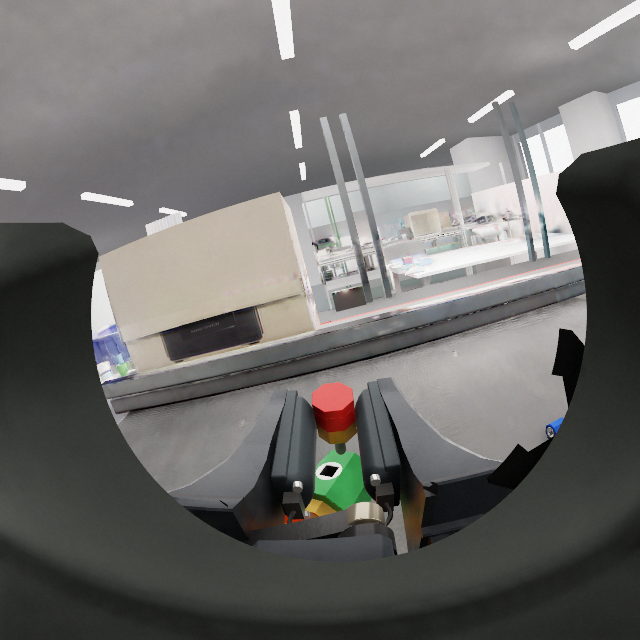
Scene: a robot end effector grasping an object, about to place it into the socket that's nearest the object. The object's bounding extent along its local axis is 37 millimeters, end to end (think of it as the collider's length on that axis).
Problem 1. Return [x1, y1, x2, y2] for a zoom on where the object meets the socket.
[270, 390, 380, 500]
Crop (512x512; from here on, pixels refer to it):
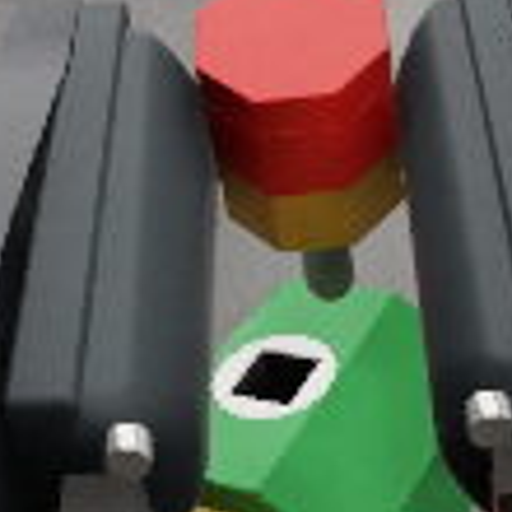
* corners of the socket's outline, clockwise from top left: [263, 350], [317, 360], [286, 402], [231, 391]
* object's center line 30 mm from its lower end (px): [299, 86]
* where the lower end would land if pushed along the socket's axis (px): [352, 361]
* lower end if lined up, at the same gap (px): [251, 304]
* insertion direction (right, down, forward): [0.24, 0.94, 0.23]
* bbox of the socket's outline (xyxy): [231, 350, 317, 402]
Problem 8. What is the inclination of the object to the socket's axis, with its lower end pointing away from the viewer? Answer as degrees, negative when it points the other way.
17
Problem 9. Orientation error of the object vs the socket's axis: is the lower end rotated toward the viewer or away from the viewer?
away
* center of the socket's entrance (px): [274, 375]
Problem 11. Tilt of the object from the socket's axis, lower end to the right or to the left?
left
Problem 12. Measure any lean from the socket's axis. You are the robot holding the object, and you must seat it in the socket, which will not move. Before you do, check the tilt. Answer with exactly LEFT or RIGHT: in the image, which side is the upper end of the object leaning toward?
RIGHT
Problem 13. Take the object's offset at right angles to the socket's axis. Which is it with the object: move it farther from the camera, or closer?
Move it farther from the camera, 1.3 mm.
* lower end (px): [331, 288]
